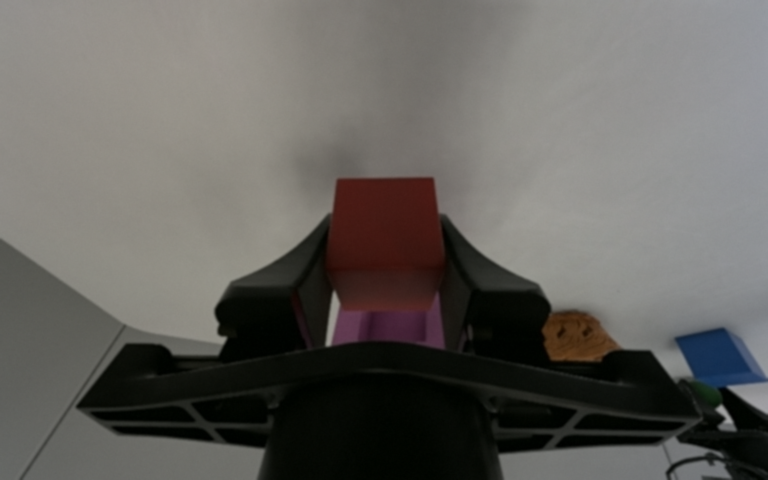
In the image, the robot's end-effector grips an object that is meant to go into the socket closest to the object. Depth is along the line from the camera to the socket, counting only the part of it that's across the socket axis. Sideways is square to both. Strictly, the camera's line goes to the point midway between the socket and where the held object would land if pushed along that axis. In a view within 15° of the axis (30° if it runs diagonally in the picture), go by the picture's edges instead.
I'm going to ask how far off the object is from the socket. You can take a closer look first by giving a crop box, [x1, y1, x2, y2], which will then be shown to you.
[260, 150, 510, 400]
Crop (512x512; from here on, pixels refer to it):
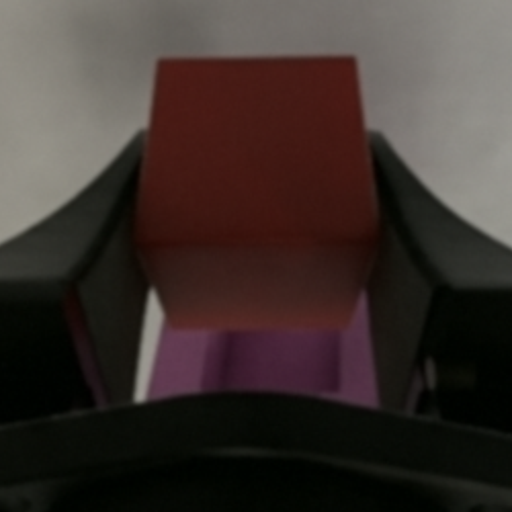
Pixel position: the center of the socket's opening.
(273, 322)
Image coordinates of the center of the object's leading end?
(259, 245)
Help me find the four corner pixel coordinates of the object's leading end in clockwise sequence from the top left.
(181, 173), (337, 172), (351, 331), (168, 332)
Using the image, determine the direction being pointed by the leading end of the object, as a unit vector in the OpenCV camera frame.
[0.02, 0.55, 0.84]
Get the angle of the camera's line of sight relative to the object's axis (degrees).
27°
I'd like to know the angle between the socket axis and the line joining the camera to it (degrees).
30°
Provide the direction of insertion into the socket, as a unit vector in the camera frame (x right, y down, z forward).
[0.25, 0.62, 0.74]
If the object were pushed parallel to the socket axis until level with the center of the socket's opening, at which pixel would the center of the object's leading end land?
(298, 333)
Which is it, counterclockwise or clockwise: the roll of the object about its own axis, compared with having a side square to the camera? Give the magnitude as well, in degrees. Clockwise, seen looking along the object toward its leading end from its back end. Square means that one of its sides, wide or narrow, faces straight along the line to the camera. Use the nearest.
Clockwise, 1°
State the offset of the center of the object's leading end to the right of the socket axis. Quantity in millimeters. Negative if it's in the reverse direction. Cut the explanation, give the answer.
6
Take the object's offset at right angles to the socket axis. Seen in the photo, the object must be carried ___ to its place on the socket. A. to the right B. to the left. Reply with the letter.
B
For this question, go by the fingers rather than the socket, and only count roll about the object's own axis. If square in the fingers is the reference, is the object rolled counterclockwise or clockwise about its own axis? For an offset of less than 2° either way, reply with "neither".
neither
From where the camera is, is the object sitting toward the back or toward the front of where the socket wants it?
front
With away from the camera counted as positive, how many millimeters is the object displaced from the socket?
-8 mm
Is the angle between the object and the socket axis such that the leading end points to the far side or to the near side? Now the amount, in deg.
Far side, 11°
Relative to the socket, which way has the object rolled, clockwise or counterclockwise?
Counterclockwise
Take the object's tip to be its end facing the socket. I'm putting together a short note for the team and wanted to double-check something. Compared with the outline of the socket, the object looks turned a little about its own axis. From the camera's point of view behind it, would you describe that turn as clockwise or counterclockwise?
Counterclockwise
